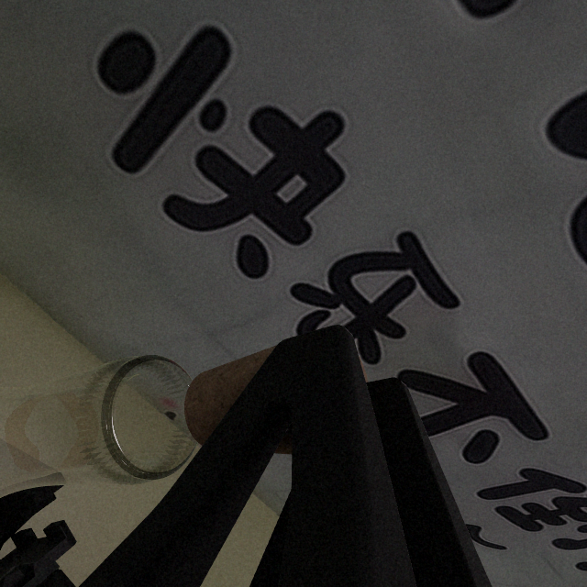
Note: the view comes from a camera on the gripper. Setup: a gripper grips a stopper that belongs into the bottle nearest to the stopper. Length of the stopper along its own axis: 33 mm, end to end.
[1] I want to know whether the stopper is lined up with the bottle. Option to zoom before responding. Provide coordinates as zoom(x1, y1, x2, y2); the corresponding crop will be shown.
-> zoom(60, 310, 250, 500)
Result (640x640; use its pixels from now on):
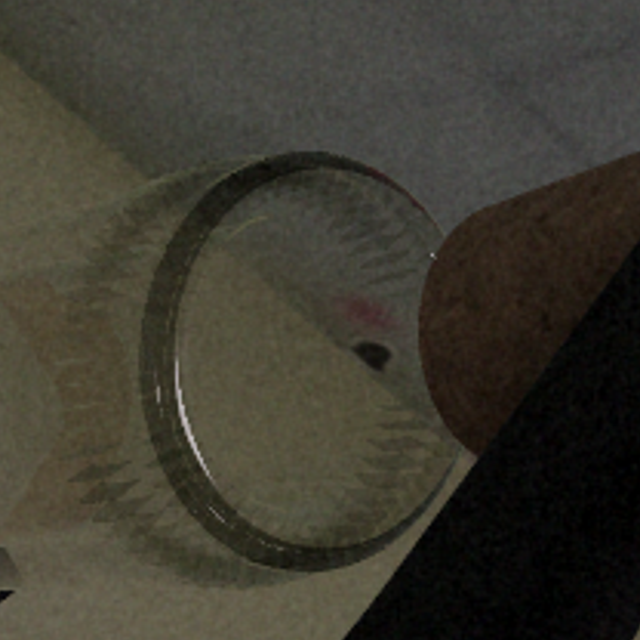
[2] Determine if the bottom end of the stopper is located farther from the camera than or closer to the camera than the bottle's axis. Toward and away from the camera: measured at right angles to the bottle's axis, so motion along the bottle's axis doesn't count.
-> Farther
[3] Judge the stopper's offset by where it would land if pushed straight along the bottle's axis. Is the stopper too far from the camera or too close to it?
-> Too far from the camera, by 4 mm.
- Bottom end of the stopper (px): (511, 334)
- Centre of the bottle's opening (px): (336, 351)
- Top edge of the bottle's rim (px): (319, 188)
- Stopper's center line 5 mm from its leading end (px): (565, 326)
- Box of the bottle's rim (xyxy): [193, 190, 458, 520]
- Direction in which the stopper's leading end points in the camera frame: [-0.78, 0.24, 0.58]
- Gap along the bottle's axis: 13 mm
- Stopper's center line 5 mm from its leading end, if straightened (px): (565, 326)
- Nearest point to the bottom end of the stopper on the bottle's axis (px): (466, 330)
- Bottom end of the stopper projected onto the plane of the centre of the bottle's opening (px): (380, 355)
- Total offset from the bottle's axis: 4 mm
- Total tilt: 1°
